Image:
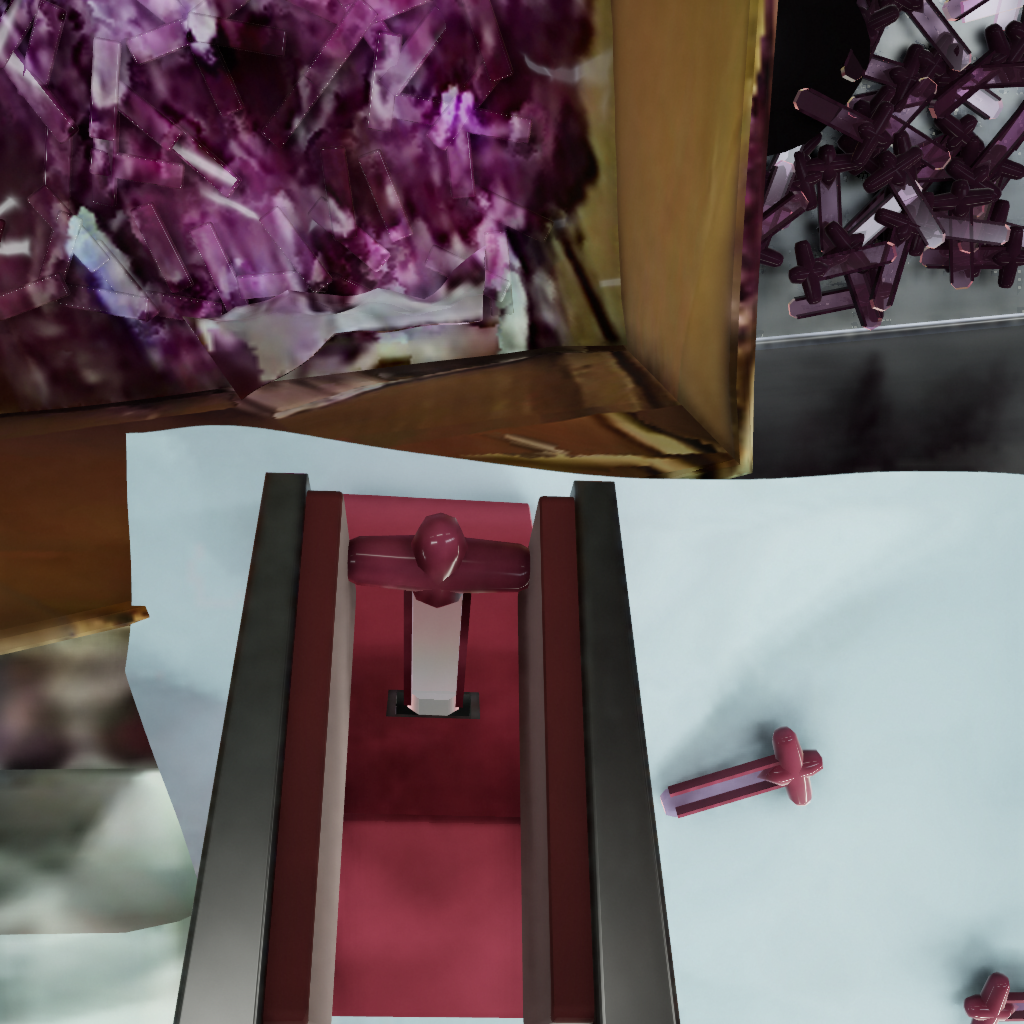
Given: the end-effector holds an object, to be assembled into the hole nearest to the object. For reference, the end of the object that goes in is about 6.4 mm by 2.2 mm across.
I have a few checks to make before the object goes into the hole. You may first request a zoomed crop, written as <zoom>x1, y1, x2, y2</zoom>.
<zoom>290, 470, 670, 850</zoom>
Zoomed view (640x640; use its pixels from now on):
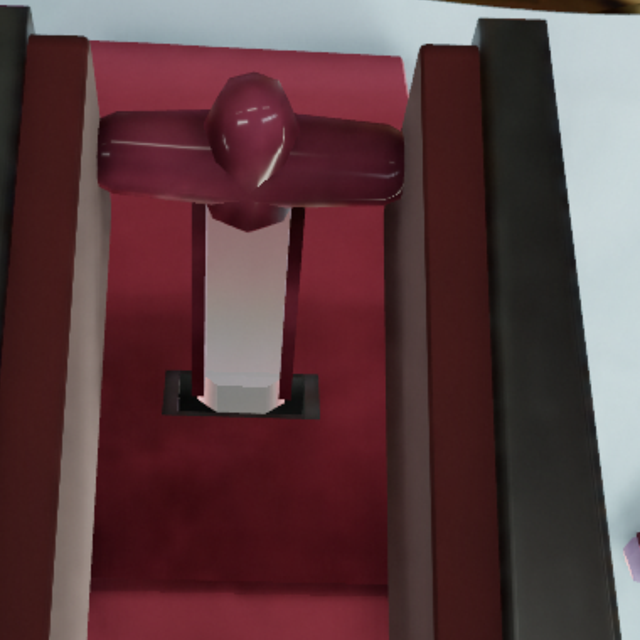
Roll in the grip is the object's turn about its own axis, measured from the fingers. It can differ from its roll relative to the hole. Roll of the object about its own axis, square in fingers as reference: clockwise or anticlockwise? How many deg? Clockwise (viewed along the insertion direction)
clockwise, 2 degrees
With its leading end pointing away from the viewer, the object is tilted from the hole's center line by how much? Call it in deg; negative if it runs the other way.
25
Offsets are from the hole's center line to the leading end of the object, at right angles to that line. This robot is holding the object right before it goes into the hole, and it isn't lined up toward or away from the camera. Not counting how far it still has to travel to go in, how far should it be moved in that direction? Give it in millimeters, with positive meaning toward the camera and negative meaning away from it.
-3.2 mm
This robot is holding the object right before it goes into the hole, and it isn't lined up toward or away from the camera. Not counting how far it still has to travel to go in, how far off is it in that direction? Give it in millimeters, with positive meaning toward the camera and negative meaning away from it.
+3.2 mm
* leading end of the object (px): (241,399)
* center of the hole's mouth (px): (241,394)
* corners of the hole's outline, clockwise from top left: (179,374), (304,378), (305,414), (176,411)
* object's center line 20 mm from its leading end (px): (248,218)
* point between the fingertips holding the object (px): (251,129)
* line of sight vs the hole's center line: 56 degrees
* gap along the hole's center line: 1.7 mm
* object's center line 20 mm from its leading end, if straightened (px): (254,126)
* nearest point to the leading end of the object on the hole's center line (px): (242,372)
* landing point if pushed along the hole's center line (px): (240,421)
